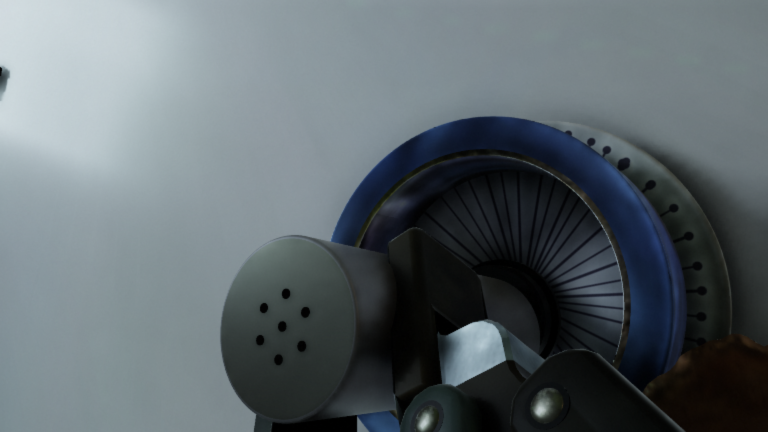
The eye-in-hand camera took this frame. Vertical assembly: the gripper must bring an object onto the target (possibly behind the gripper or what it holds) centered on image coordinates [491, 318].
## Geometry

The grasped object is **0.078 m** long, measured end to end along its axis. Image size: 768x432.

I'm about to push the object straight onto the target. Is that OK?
No. Swing the object's tail end 3.7° down in the image and 2.5° toward the camera, pivoting on its leading end. Move the object 4 mm up in the image and 1 mm toward the camera. Then slide it straight on.
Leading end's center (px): (483, 336)
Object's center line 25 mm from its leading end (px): (437, 333)
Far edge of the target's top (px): (442, 323)
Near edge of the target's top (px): (544, 314)
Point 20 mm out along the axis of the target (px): (460, 320)
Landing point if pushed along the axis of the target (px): (489, 335)
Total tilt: 4.5°
